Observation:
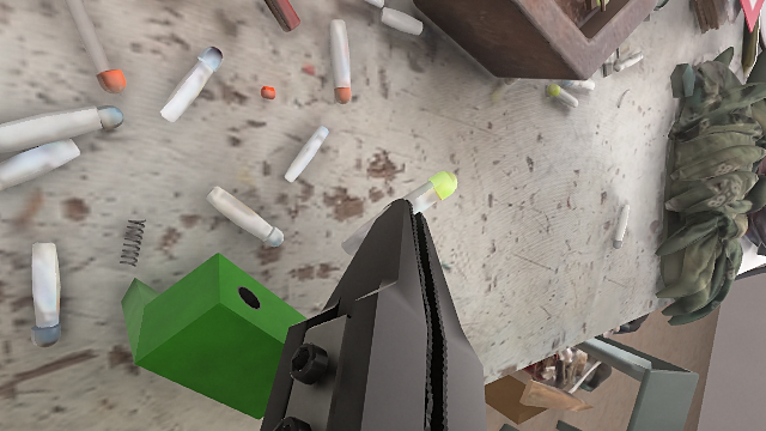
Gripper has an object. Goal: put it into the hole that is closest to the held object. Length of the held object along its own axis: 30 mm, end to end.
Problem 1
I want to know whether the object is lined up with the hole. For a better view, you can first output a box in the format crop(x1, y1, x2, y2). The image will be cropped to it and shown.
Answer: crop(210, 160, 480, 430)
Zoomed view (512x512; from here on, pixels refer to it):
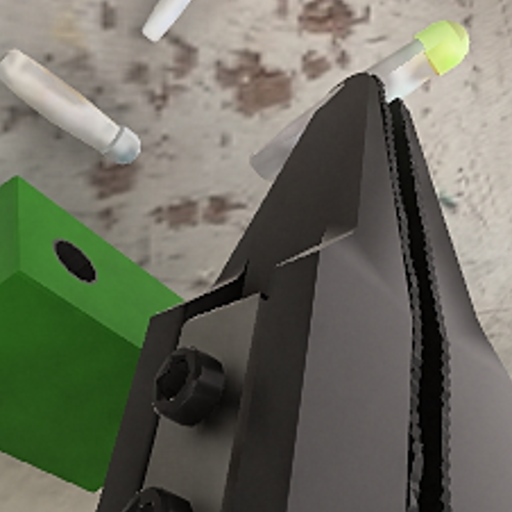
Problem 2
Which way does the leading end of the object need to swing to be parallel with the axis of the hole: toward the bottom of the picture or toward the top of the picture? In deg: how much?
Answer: 1° down
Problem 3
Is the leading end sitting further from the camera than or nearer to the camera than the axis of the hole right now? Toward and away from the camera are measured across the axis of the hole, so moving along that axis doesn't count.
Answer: Nearer
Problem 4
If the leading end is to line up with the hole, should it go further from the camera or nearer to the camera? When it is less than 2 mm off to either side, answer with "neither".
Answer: Further
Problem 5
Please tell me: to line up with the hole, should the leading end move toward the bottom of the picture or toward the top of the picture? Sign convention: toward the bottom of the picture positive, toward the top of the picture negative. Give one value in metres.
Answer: -0.0042
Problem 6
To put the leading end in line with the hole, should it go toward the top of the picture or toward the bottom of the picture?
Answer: Up
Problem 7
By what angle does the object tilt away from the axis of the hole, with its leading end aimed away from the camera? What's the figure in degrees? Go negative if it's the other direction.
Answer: 1
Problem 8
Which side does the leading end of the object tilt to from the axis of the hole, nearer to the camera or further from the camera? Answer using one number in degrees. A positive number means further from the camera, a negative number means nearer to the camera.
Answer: 1
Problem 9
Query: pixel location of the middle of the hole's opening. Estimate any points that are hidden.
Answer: (75, 261)
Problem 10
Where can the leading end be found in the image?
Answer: (258, 171)
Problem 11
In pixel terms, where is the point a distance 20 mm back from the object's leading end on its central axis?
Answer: (393, 77)
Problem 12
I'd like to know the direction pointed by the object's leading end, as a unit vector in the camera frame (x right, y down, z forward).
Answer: [-0.82, 0.57, 0.10]
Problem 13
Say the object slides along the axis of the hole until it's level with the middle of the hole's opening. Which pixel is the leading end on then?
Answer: (86, 294)
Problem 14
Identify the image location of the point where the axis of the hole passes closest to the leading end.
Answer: (242, 141)
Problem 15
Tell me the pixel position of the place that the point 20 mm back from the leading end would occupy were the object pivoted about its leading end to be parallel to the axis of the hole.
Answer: (392, 75)
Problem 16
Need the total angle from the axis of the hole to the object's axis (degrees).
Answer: 1
